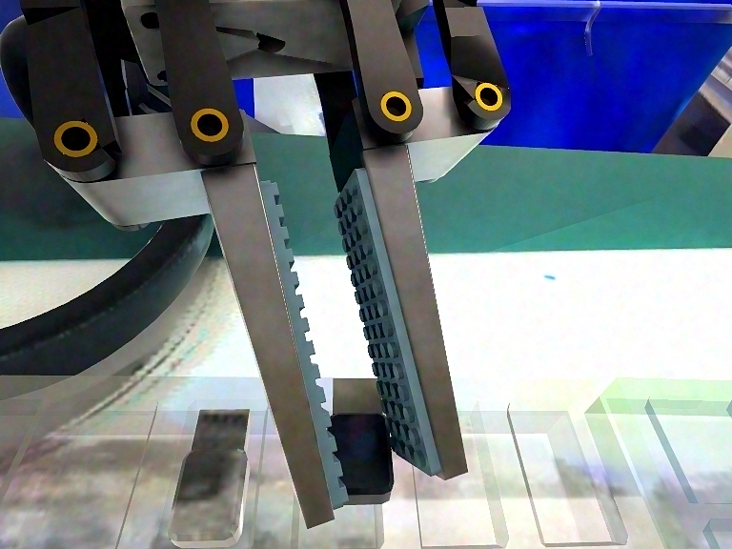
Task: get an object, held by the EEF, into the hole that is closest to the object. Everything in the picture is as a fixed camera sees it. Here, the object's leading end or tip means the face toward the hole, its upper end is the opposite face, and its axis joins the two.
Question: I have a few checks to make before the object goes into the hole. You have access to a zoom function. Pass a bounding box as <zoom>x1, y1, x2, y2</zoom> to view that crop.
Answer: <zoom>180, 249, 480, 549</zoom>
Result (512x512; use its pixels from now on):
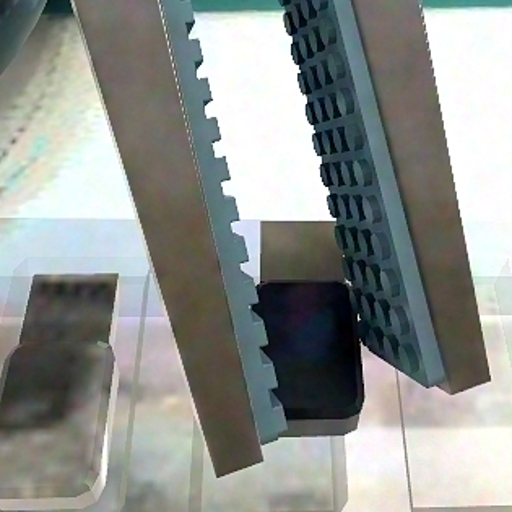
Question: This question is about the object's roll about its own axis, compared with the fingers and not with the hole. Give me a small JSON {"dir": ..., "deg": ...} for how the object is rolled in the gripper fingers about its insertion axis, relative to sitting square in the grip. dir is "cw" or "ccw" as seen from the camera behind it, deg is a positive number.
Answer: {"dir": "cw", "deg": 17}
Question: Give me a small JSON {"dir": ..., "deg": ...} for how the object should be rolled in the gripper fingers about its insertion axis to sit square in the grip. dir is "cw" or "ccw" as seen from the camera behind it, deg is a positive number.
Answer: {"dir": "ccw", "deg": 17}
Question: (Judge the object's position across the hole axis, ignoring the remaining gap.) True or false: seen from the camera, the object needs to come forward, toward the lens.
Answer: True
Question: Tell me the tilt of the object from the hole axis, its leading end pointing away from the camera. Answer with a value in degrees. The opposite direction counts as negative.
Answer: -4
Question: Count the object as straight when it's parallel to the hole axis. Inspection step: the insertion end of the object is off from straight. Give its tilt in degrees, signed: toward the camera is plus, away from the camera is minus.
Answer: 4°
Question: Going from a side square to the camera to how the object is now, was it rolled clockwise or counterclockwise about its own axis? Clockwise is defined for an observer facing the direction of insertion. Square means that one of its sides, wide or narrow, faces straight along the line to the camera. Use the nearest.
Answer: counterclockwise
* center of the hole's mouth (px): (269, 373)
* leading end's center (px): (302, 331)
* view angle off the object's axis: 27°
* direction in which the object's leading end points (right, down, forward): [-0.06, 0.73, 0.68]
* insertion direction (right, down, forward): [-0.08, 0.69, 0.72]
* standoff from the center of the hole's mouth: 1 mm
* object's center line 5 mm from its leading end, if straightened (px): (304, 316)
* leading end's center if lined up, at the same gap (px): (269, 370)
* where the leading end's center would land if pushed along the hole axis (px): (301, 335)
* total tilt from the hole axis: 4°
